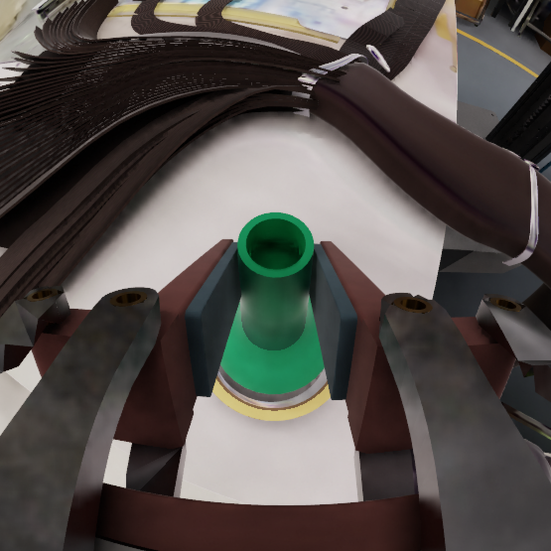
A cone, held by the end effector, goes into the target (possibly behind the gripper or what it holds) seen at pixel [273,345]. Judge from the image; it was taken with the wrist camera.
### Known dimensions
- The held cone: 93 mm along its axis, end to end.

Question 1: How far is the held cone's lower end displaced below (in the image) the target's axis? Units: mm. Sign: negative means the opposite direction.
-7

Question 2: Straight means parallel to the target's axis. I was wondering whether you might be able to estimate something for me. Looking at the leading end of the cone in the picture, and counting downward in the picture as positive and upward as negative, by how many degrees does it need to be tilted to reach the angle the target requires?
-10°
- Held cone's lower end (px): (273, 332)
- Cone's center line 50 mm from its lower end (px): (274, 300)
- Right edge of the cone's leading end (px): (334, 333)
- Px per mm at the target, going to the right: 1.6
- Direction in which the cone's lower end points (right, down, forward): [-0.07, 0.41, 0.91]

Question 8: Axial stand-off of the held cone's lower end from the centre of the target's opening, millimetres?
Can't tell exactly when looking along the axis: roughly 13 to 34 mm. A look from the side would settle it.
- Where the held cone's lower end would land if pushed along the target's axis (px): (273, 335)
